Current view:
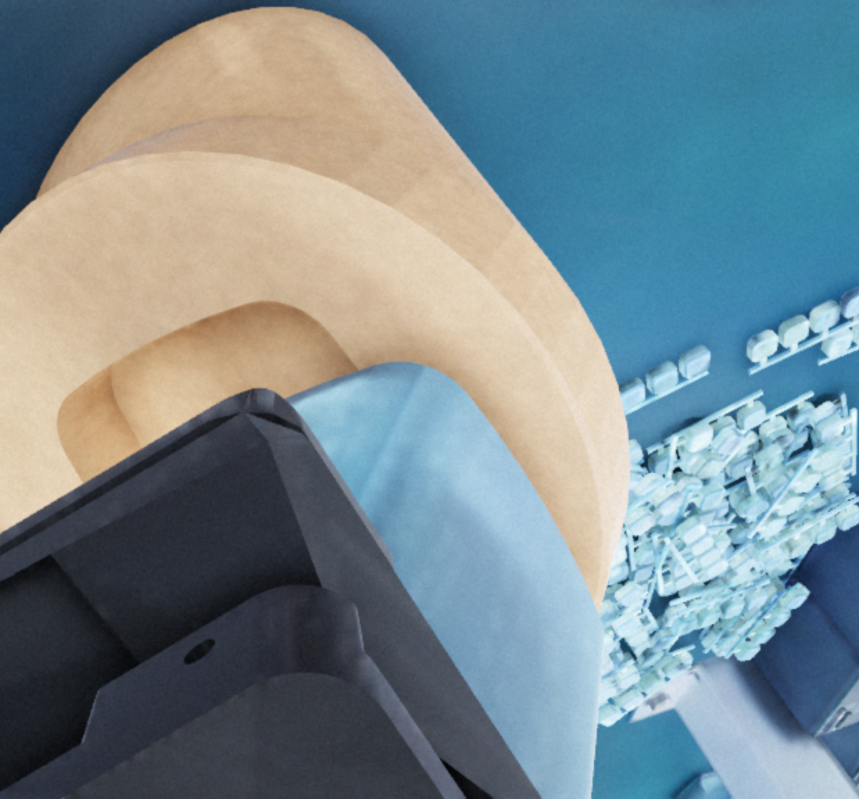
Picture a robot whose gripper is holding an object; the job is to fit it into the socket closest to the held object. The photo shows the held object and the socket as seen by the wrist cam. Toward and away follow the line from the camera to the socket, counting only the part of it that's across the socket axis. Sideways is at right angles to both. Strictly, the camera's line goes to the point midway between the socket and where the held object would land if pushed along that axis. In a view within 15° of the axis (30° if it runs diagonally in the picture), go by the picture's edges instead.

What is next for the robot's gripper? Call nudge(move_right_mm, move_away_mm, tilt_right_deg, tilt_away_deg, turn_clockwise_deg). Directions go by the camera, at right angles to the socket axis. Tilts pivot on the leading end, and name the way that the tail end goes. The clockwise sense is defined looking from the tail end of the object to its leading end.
nudge(-26.0, 16.4, -3, 7, 0)

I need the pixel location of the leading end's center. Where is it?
[367, 573]

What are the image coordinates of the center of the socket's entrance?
[255, 499]

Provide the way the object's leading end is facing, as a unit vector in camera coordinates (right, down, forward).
[0.20, -0.42, 0.89]

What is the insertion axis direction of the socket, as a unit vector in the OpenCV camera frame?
[0.31, -0.47, 0.83]

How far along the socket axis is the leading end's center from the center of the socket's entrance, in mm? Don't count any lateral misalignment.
17.2 mm

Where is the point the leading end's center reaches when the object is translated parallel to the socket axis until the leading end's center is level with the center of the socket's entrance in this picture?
[397, 521]

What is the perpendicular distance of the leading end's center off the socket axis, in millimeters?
30.7 mm
